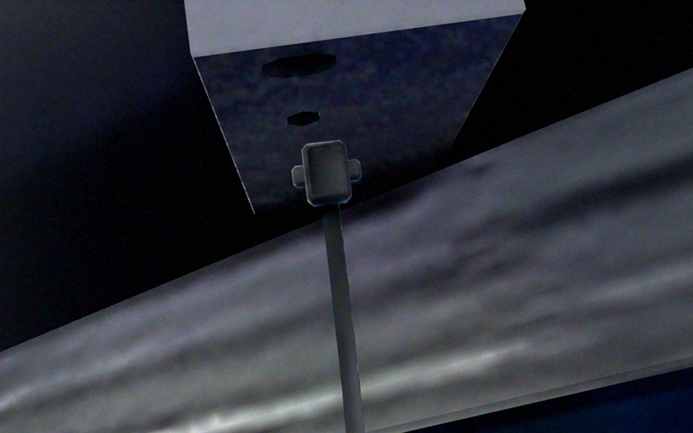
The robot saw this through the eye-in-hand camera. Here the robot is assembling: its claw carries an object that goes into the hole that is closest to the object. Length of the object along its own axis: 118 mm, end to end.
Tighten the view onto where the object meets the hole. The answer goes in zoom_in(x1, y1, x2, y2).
zoom_in(80, 0, 490, 410)
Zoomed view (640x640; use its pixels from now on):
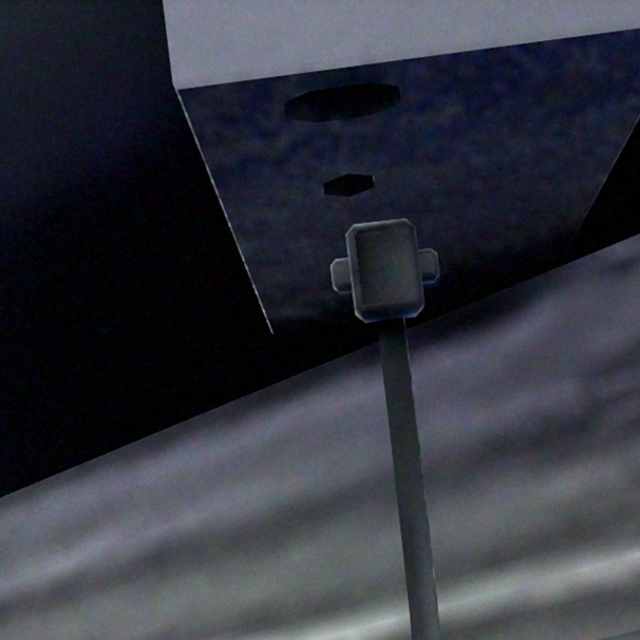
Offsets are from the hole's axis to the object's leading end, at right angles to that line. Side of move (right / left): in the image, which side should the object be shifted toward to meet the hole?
Left
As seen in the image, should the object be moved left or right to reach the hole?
Left
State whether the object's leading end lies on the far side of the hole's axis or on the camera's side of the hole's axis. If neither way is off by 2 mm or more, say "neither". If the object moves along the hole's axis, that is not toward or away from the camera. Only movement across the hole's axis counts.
neither
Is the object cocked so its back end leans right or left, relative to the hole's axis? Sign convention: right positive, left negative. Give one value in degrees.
-5
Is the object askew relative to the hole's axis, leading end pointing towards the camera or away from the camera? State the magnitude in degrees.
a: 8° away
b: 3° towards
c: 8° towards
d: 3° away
c
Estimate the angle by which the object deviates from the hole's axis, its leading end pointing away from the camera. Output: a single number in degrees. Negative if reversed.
-8
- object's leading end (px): [380, 224]
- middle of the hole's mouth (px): [343, 103]
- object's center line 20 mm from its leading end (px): [393, 419]
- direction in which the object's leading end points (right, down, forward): [-0.07, -0.99, 0.11]
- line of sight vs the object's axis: 77°
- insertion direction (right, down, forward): [-0.17, -0.96, 0.24]
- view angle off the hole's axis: 63°
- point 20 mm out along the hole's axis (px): [372, 281]
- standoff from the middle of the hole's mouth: 14.3 mm
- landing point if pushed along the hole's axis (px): [358, 98]
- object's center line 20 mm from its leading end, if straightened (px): [412, 414]
